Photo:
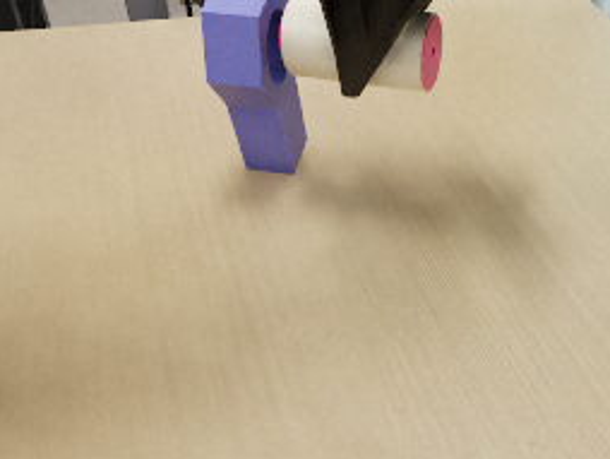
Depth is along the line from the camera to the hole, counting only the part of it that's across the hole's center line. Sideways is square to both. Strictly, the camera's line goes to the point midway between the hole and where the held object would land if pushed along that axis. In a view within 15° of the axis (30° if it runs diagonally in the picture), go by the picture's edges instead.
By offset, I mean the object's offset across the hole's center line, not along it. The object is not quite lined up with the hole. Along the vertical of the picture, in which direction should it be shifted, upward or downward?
Downward

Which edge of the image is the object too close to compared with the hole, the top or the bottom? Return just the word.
top

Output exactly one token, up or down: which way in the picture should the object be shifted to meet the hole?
down

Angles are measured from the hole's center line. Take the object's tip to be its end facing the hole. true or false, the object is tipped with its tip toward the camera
false

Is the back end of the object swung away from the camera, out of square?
No
